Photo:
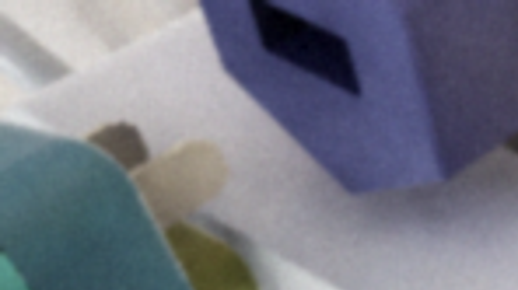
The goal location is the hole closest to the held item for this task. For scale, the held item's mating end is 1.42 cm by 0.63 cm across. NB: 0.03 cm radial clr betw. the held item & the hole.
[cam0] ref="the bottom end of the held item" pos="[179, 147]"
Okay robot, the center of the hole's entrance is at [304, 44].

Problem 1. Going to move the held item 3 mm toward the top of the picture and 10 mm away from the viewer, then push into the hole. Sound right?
No. That move goes the wrong way. Tilt the held item's tail end 5° away from the viewer, pivoting on its leading end. Roll it 12° clockwise, as seen from its tail end. Move the held item 3 mm toward the top of the picture and 10 mm toward the viewer. Then slide it straight in.

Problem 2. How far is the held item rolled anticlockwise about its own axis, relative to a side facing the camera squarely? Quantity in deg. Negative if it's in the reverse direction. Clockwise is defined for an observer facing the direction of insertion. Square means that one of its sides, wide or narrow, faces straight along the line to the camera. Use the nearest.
-25

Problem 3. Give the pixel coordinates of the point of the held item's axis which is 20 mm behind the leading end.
[16, 245]

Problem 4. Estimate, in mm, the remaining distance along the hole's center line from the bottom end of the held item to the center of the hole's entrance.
14 mm

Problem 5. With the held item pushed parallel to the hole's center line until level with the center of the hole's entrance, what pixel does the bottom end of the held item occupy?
[283, 87]

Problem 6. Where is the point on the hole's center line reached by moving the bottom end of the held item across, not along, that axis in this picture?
[195, 105]

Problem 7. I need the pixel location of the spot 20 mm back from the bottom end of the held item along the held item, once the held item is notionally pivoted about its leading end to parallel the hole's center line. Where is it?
[7, 245]
